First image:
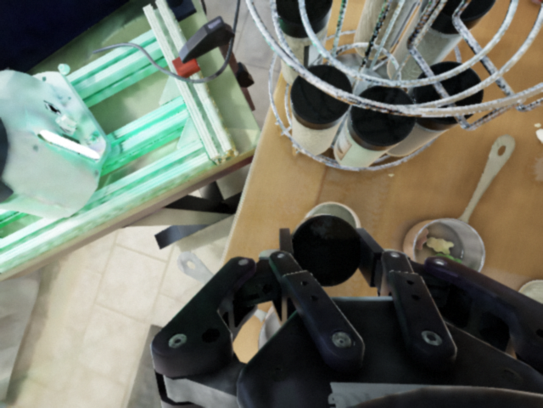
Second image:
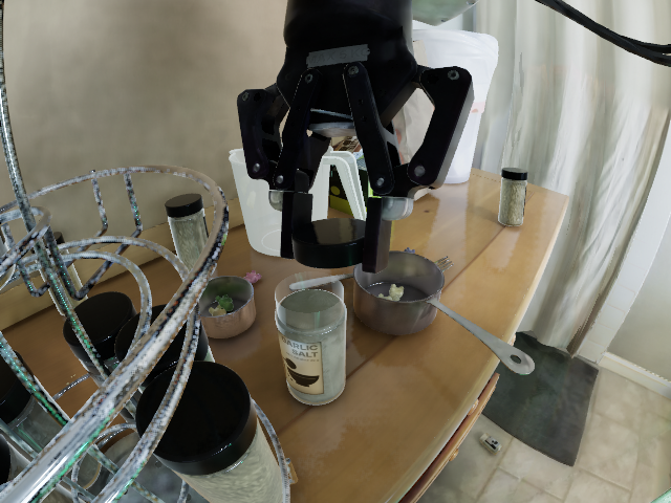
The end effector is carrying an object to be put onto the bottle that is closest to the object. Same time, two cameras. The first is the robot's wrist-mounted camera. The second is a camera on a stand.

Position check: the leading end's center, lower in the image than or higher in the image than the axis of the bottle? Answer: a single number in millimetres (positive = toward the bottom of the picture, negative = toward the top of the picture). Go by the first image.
+11.4

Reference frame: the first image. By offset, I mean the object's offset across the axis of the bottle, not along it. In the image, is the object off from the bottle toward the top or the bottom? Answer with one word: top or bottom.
bottom

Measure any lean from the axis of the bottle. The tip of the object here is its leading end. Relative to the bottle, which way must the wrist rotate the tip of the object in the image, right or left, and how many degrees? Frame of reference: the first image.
Right, 6 degrees

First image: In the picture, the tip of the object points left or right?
left

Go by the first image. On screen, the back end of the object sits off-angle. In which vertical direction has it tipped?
Down

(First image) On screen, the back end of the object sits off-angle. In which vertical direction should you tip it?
Up

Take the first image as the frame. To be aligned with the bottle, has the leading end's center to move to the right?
yes

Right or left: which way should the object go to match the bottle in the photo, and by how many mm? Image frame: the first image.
Right, 10.9 mm

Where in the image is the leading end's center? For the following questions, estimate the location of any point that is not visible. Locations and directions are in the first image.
[322, 247]

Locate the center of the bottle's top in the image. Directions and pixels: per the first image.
[331, 228]

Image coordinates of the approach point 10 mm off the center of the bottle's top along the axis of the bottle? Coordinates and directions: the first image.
[333, 228]

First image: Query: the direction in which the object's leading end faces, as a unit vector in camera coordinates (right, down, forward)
[0.00, -0.01, 1.00]

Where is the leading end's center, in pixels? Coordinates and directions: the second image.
[334, 250]

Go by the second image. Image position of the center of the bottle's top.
[310, 307]

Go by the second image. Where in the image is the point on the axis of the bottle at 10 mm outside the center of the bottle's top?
[309, 294]

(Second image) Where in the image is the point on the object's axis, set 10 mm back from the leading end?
[333, 233]

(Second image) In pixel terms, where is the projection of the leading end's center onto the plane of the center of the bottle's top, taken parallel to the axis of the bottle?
[335, 302]

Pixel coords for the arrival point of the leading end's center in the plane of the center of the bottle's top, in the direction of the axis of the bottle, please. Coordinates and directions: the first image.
[317, 242]

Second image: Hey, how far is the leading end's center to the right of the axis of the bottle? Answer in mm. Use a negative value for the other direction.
+15.2

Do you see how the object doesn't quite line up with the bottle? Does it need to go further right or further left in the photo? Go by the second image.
It needs to go further left.

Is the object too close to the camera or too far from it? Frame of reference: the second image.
Too far

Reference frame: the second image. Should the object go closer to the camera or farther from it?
Closer
